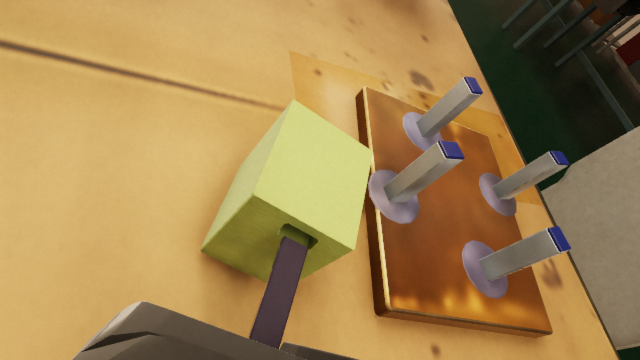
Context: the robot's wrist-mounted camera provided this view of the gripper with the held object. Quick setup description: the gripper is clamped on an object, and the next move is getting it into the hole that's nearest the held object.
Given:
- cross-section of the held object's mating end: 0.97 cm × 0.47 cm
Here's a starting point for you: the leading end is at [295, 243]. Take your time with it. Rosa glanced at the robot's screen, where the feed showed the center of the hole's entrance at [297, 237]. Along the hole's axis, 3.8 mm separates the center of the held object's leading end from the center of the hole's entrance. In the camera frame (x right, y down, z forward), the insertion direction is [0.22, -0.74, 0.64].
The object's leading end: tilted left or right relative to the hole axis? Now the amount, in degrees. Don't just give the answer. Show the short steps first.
Leading end at [295, 243]
30 mm back along its center line: [265, 335]
If it were straight, that would be at [267, 334]
The difference has a component of 1.8 px left
At about 3.62 px/mm, that's 1.8 / 3.62 = 0.5 mm
Its rear end leans asin(0.5 / 30) = 1° that way, so its leading end points right
Answer: 1 deg right

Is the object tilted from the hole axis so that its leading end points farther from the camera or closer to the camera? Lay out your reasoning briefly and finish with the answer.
Leading end at [295, 243]
30 mm back along its center line: [265, 335]
If it were straight, that would be at [267, 334]
The difference has a component of 1.9 px farther from the camera
At about 1.16 px/mm, that's 1.9 / 1.16 = 1.6 mm
Its rear end leans asin(1.6 / 30) = 3° that way, so its leading end points closer to the camera
Answer: Closer

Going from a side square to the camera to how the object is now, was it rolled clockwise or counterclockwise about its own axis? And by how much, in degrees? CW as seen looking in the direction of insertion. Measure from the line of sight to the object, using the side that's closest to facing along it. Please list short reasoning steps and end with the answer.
Across its leading end, its midline runs from [282, 236] to [307, 249]
Square to the camera, that would run from [281, 238] to [309, 247]
So it's rolled about 18° clockwise
Answer: 18 deg clockwise

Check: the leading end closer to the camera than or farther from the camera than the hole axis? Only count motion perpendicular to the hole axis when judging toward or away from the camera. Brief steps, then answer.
Leading end at [295, 243], hole at [297, 237]
Gap along the axis ≈ 3.8 mm
Pushed straight in, it lands at [298, 233]
Its miss has a component of 3.7 px closer to the camera
Scale that way ≈ 1.59 px/mm
Offset = 3.7 / 1.59 = 2.3 mm
Answer: Closer
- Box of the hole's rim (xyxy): [277, 223, 318, 249]
